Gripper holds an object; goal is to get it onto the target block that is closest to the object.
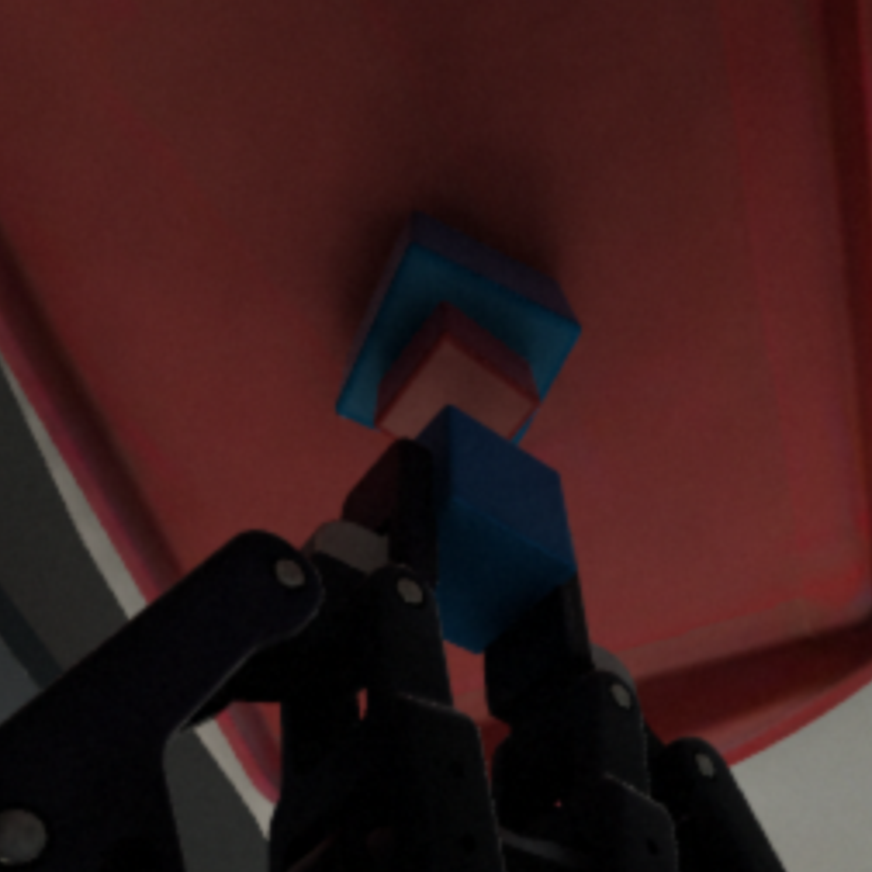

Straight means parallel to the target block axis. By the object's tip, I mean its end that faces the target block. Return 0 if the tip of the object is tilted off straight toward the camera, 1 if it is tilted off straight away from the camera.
0
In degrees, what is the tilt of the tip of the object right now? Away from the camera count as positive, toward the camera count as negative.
-12.8°
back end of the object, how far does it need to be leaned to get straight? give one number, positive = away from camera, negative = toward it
-12.8°
